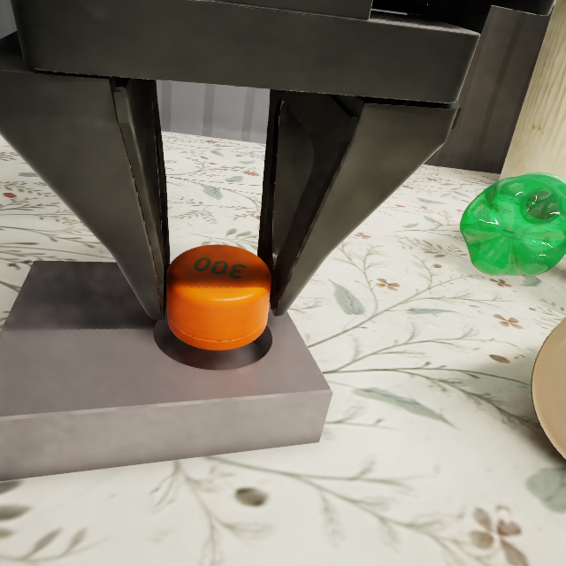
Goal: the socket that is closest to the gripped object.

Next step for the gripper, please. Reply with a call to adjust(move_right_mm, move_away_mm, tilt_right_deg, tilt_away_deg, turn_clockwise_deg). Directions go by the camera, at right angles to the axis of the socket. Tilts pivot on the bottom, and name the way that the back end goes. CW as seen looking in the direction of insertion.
adjust(-0.6, -1.9, 3, 9, 0)
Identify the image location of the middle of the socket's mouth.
[214, 332]
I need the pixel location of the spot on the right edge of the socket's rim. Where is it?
[272, 337]
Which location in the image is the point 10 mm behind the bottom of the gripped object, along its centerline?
[219, 290]
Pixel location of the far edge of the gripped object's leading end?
[221, 286]
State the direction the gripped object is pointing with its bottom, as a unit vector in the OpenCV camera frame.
[-0.12, 0.80, 0.59]
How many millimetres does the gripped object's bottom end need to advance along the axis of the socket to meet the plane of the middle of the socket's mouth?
5.0 mm
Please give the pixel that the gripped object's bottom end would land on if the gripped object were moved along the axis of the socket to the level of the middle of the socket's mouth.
[216, 329]
